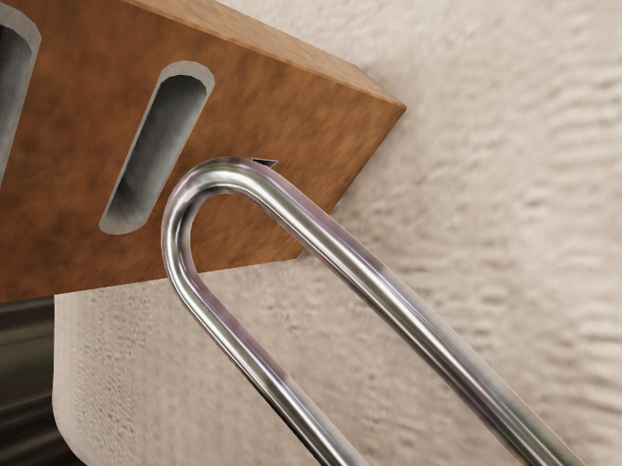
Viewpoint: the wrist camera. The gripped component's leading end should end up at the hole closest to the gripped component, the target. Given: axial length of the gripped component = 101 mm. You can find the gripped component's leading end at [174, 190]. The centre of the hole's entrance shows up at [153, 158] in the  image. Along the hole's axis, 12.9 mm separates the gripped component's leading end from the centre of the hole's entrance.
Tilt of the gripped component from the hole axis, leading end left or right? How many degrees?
8.9° left
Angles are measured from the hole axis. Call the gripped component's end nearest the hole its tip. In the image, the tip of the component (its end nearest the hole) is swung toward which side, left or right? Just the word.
left
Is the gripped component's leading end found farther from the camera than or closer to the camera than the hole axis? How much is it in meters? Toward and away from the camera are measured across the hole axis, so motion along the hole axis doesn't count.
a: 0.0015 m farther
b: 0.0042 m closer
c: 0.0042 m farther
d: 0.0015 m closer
b
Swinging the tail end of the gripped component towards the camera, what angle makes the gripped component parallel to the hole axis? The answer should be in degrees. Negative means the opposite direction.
11.7
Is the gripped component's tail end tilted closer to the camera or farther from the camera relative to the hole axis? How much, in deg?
11.7° farther
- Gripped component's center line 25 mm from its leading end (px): [275, 299]
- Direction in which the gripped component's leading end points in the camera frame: [-0.69, -0.67, 0.26]
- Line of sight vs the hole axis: 44.9°
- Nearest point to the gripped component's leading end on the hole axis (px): [183, 203]
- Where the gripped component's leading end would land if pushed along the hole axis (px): [144, 144]
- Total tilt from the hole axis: 14.7°
